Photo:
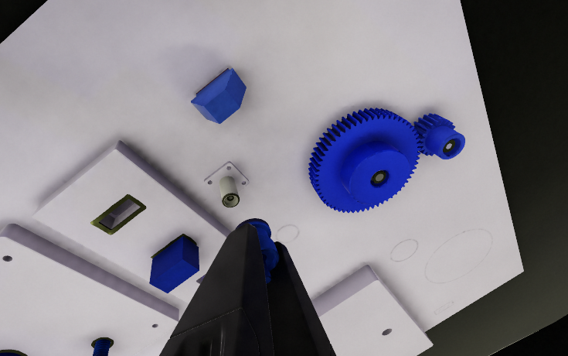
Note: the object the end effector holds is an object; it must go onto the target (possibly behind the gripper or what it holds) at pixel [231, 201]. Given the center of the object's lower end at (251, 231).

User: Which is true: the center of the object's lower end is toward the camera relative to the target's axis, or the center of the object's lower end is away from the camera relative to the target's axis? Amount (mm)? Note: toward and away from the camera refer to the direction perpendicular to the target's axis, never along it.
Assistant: toward, 3.5 mm

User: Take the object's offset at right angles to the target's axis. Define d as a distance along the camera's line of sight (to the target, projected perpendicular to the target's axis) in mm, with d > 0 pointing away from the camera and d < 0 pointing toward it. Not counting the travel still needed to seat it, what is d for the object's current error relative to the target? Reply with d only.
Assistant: -3.5
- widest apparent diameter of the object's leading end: 37 px
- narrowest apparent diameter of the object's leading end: 27 px
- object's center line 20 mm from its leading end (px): (264, 274)
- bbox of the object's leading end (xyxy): [233, 217, 269, 245]
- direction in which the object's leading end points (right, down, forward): [-0.25, -0.46, 0.85]
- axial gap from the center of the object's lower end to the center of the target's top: 25.6 mm
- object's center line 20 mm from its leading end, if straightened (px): (263, 275)
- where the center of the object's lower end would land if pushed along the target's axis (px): (240, 192)
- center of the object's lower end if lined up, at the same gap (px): (239, 241)
